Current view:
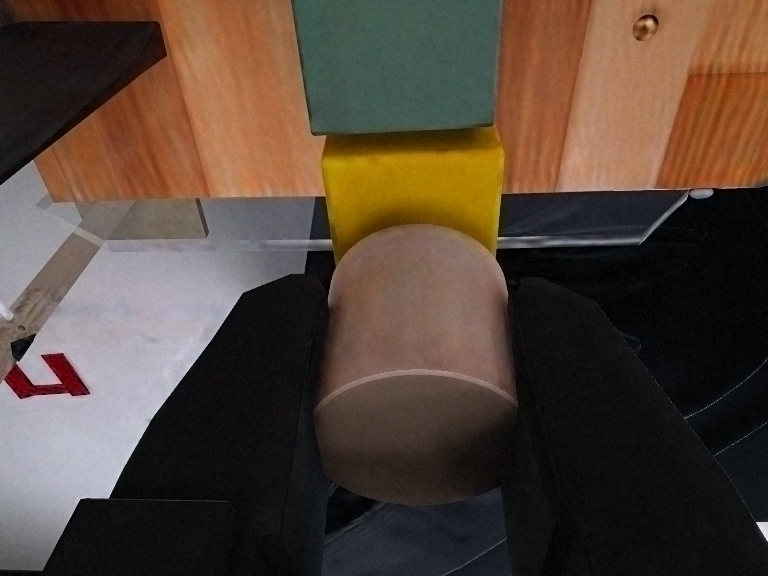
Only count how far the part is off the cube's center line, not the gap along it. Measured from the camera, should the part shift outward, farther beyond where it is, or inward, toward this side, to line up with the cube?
Inward
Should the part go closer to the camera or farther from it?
Closer
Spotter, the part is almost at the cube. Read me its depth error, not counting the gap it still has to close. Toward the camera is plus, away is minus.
-6.6 mm
